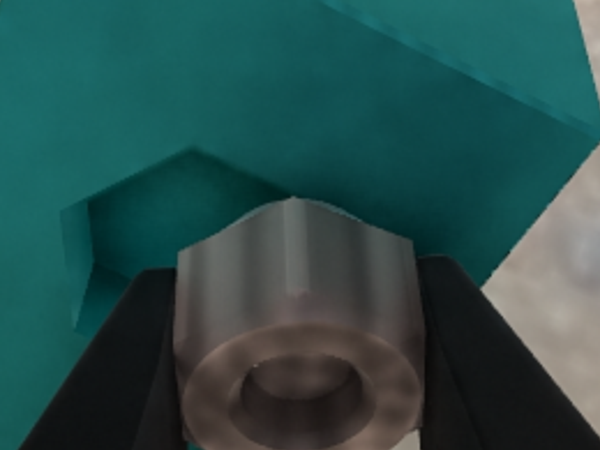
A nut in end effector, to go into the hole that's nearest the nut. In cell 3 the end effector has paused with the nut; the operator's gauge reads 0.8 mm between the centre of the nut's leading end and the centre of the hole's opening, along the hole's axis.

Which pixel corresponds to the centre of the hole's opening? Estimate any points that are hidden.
[200, 274]
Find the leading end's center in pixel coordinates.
[295, 254]
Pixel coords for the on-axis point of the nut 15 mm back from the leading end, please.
[302, 398]
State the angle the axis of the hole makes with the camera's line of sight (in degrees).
43°
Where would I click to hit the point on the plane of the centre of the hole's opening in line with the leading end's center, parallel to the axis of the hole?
[296, 248]
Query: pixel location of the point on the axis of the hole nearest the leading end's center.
[199, 280]
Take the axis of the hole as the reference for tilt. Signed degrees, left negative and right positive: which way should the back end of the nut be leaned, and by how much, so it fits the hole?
-6°
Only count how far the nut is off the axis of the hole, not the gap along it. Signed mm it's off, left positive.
-8.1 mm
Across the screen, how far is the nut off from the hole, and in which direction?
8.1 mm to the right
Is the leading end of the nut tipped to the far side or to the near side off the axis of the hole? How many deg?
Near side, 4°
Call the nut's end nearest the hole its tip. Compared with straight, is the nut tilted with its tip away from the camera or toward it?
It's tilted with its tip toward the camera.
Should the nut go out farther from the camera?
Yes
